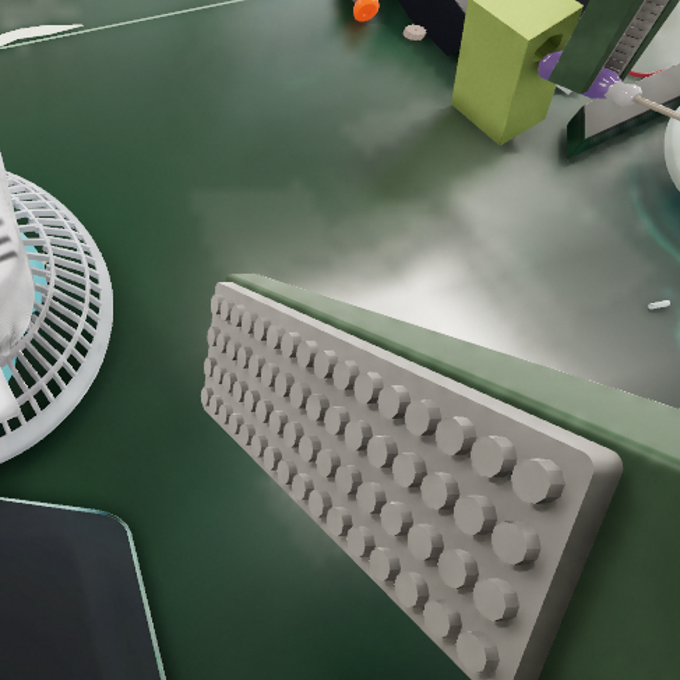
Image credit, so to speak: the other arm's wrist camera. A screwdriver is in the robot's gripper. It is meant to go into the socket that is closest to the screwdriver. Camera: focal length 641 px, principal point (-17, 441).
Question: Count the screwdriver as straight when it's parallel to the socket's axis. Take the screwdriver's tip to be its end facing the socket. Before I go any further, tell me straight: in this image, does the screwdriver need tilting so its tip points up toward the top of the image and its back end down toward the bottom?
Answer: Yes

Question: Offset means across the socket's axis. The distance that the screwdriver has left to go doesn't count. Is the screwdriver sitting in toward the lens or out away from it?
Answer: out

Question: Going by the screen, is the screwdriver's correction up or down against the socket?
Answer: The correction is up on the screen.

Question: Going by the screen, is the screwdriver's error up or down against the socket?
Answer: The error is down on the screen.

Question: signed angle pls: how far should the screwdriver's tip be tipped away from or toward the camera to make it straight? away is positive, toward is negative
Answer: -4.8°

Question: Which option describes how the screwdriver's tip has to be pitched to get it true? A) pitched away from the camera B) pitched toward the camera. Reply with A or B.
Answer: B

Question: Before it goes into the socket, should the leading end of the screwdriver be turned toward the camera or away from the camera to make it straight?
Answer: toward
